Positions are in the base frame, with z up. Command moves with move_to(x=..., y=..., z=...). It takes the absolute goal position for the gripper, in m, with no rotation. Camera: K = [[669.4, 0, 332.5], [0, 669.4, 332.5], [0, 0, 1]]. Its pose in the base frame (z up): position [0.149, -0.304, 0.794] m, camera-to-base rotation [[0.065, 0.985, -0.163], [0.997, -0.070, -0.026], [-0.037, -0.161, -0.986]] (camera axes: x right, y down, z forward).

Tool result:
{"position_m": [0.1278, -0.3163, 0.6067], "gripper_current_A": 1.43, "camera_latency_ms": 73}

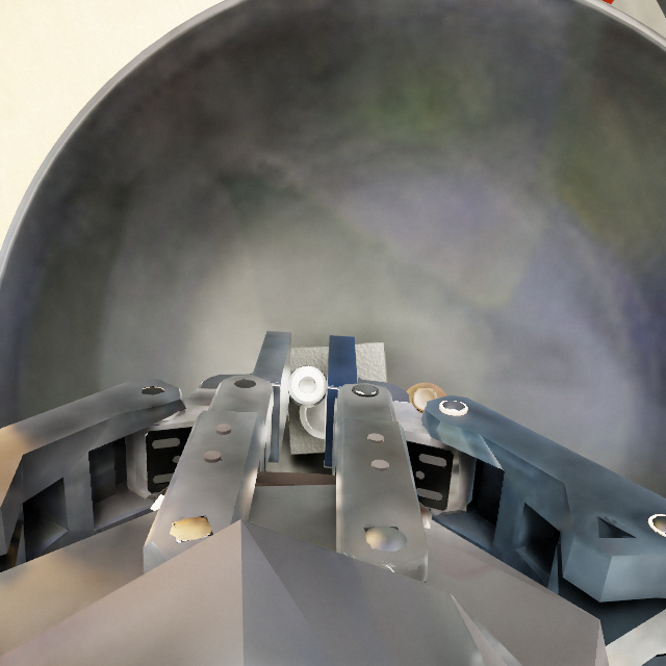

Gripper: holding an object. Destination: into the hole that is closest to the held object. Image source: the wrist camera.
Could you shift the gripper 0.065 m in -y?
move_to(x=0.1278, y=-0.3813, z=0.6067)

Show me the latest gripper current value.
1.43 A
